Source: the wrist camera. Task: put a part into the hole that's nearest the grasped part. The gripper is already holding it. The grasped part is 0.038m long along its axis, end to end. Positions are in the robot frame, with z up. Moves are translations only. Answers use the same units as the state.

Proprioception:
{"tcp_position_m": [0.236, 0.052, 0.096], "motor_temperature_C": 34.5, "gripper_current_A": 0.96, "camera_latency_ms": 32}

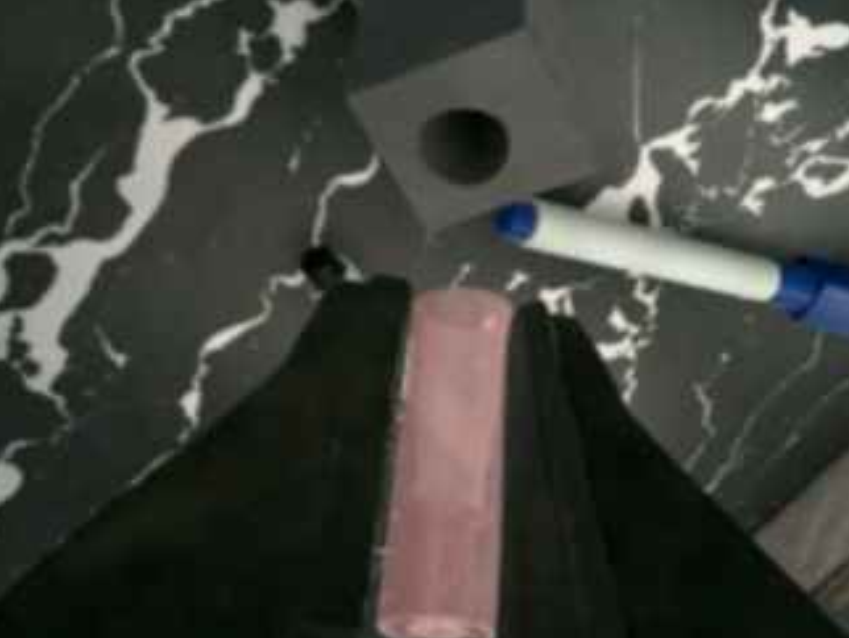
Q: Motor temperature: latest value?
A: 34.5 C
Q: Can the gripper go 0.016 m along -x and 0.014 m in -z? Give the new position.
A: [0.220, 0.052, 0.082]
